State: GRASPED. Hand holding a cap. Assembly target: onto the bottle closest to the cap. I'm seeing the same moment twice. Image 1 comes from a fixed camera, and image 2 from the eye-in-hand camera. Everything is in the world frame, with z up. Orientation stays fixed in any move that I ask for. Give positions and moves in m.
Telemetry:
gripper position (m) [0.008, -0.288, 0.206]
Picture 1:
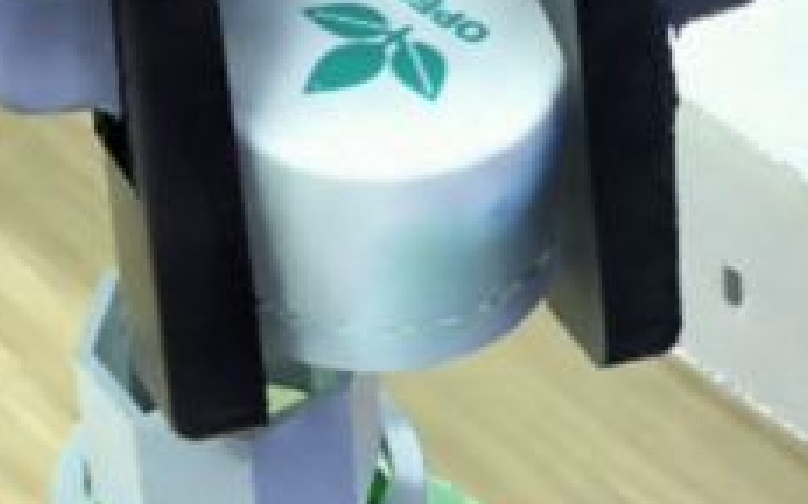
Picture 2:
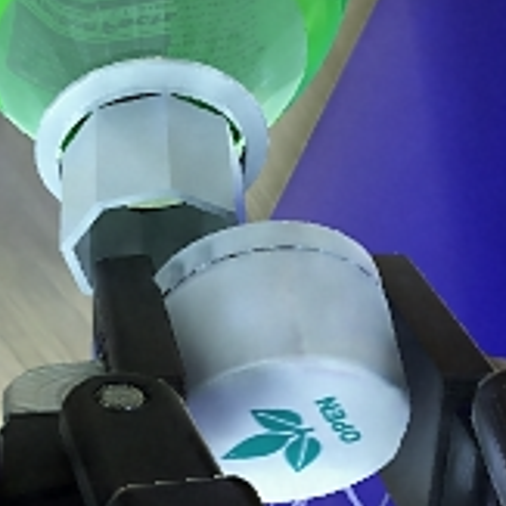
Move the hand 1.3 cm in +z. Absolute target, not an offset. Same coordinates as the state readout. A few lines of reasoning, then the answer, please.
Now at [0.008, -0.288, 0.206]
Move by [0.000, 0.000, 0.013]
x: 0.008 + 0.000 = 0.008
y: -0.288 + 0.000 = -0.288
z: 0.206 + 0.013 = 0.219
So: [0.008, -0.288, 0.219]
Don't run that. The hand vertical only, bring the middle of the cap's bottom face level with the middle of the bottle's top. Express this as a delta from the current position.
[0.000, 0.000, -0.007]
